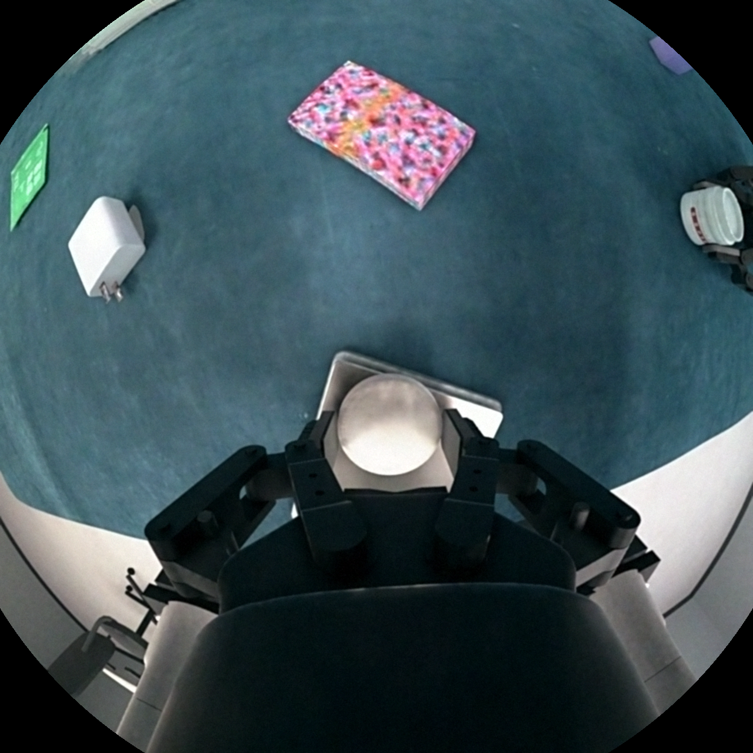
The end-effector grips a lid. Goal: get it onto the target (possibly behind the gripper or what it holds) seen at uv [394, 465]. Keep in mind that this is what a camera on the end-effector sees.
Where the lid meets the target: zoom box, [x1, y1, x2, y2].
[100, 170, 570, 640]
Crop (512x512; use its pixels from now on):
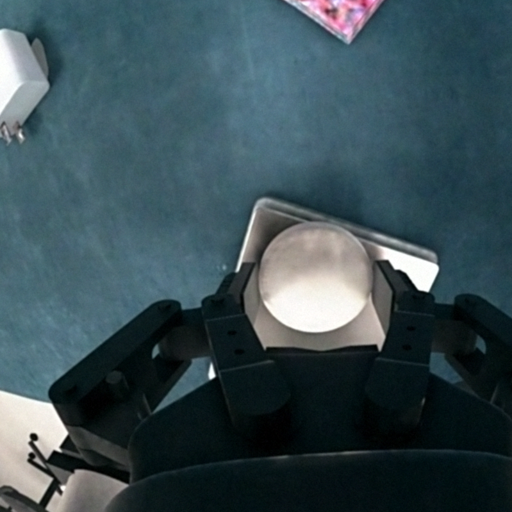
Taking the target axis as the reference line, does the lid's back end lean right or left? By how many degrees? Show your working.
Leading end at (315, 275)
10 mm back along its center line: (316, 283)
If it were straight, that would be at (316, 283)
The difference has a component of 0.0 px right
At about 2.12 px/mm, that's 0.0 / 2.12 = 0.0 mm
Its back end leans asin(0.0 / 10) = 0° that way
Final answer: 0°
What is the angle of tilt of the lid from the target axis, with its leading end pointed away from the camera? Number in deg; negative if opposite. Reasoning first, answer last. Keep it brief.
If it were straight, the lid would be seen about 24° from end-on
It's seen about 23° from end-on
Its back end leans 24 - 23 = 1° toward the camera, so its leading end points away from the camera
Final answer: 1
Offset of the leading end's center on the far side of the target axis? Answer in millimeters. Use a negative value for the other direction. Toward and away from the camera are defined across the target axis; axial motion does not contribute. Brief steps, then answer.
Leading end at (315, 275), target at (321, 321)
Gap along the axis ≈ 1.3 mm
Pushed straight on, it lands at (315, 274)
Its miss has a component of 47.9 px toward the camera
Scale that way ≈ 1.69 px/mm
Offset = 47.9 / 1.69 = 28.3 mm
Final answer: -28.3
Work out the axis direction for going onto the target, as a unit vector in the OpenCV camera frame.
[0.00, -0.26, 0.97]
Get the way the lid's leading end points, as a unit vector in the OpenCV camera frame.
[0.00, -0.24, 0.97]
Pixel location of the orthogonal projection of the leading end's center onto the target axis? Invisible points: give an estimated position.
(321, 322)
